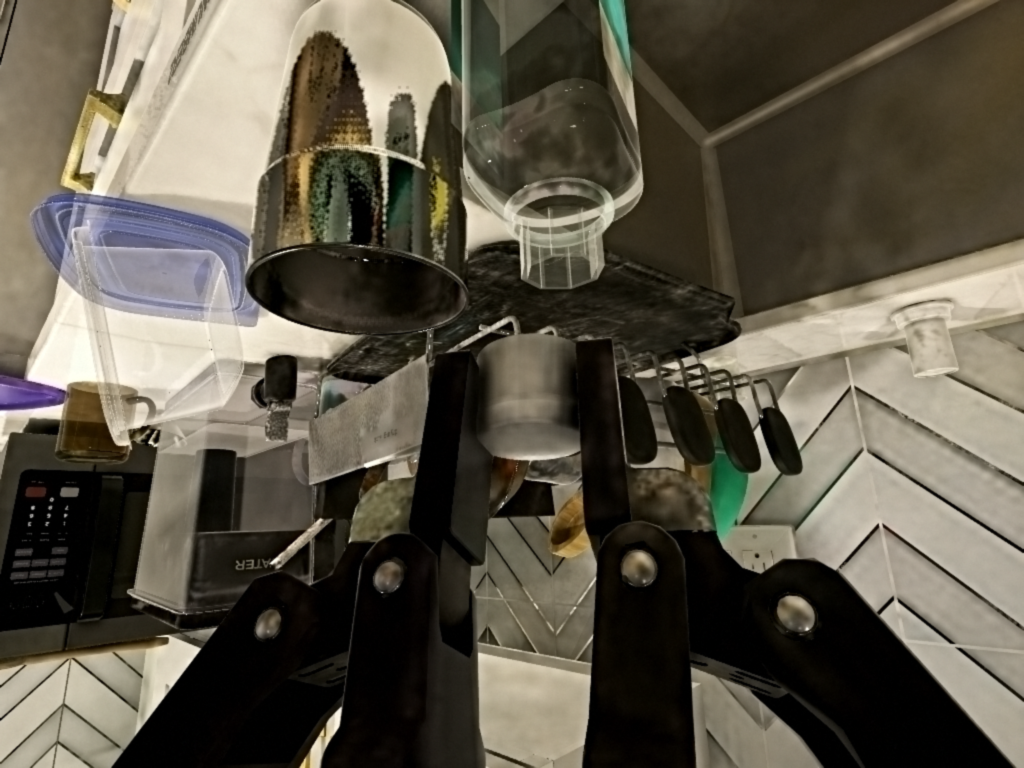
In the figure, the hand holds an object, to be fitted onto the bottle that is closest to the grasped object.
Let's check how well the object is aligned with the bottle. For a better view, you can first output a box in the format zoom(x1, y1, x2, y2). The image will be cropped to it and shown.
zoom(390, 180, 730, 520)
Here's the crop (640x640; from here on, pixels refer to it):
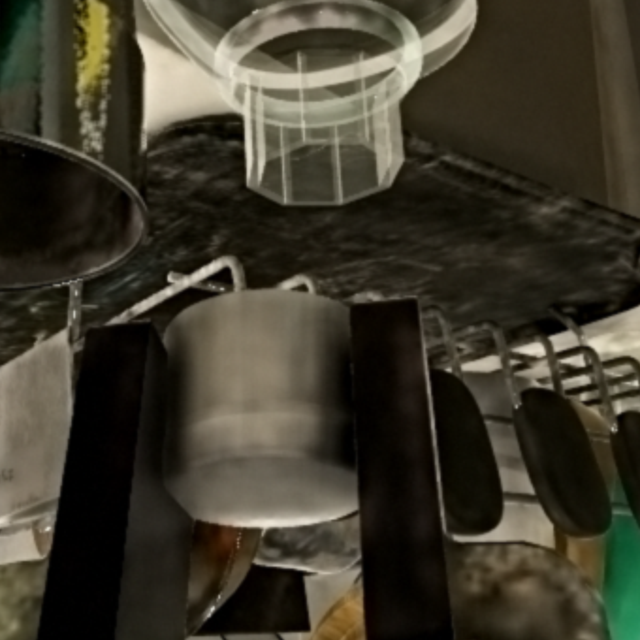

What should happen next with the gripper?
Swing the object's back end 11 degrees farther from the camera, pivoting on its leading end. Shift the object 7.6 mm right and 4.1 mm closer to the camera. Then guide it straight on.

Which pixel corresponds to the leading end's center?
(265, 339)

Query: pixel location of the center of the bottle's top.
(323, 174)

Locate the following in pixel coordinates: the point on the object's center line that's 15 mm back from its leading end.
(267, 462)

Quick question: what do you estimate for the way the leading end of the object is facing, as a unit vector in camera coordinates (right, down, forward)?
[0.00, -0.90, 0.43]

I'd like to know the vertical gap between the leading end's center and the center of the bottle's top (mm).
18.0 mm

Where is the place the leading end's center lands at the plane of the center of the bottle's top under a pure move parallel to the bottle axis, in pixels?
(258, 194)
